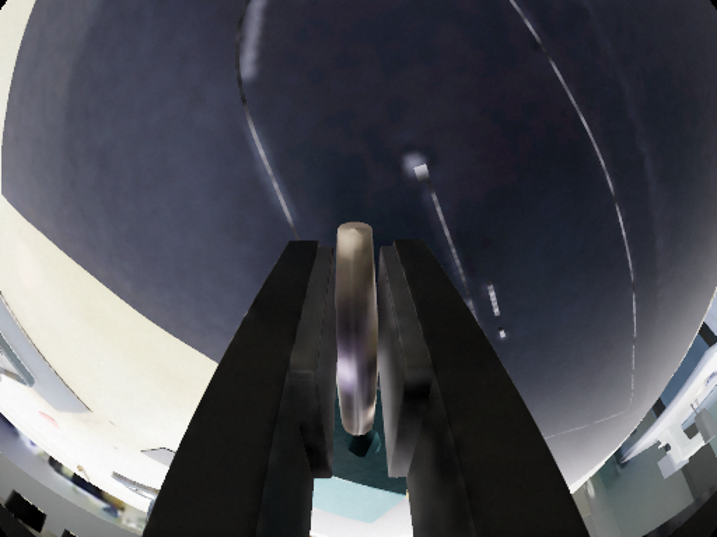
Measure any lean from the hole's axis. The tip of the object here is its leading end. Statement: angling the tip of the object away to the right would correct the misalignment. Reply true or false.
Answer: false
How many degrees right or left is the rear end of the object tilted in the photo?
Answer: 9.1° left.
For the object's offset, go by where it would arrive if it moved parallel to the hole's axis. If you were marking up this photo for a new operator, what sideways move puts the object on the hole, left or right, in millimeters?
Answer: Right, 4 mm
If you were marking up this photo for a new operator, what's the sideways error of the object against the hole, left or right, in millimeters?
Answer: Left, 4 mm
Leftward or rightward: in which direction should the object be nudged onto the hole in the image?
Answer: Rightward
